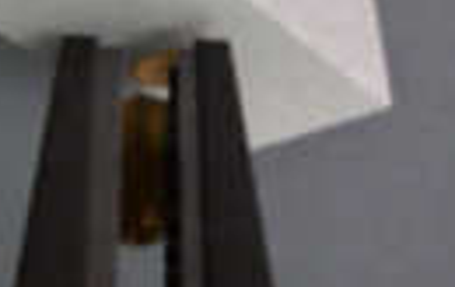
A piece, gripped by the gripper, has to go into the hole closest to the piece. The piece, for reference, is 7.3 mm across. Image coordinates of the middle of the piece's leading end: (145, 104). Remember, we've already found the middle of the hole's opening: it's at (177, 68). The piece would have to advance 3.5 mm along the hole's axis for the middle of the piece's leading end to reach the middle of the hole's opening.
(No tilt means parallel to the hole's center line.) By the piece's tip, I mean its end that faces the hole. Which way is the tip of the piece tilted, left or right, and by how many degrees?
Right, 8 degrees
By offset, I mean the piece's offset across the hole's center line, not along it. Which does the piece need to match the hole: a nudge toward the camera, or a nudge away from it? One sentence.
It needs a nudge toward the camera.
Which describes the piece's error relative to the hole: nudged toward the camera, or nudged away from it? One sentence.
It's nudged away from the camera.
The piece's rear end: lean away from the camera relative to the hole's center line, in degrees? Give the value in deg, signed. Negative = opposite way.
-2
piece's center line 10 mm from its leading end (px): (140, 172)
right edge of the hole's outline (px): (219, 64)
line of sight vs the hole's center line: 64 degrees
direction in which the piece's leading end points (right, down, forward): [0.05, -0.89, 0.44]
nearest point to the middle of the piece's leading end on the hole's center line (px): (179, 92)
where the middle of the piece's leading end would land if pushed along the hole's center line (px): (143, 80)
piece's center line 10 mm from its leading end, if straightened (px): (151, 173)
